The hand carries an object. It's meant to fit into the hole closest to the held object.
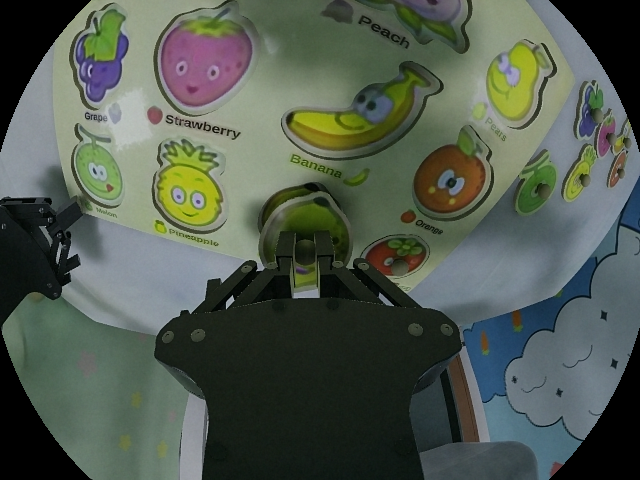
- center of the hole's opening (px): (300, 225)
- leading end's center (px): (305, 244)
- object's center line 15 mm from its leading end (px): (305, 255)
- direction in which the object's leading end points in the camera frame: [-0.06, -0.33, 0.94]
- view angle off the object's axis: 20.2°
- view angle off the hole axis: 40.6°
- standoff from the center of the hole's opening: 16.3 mm
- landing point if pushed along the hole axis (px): (305, 224)
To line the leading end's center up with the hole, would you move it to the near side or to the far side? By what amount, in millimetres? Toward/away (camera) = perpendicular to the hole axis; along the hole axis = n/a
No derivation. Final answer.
far side, 0.7 mm
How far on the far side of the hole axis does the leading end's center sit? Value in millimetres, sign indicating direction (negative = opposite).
-0.7
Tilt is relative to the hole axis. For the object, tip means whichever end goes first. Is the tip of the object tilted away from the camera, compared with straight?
Yes
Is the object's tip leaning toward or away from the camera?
It's leaning away from the camera.
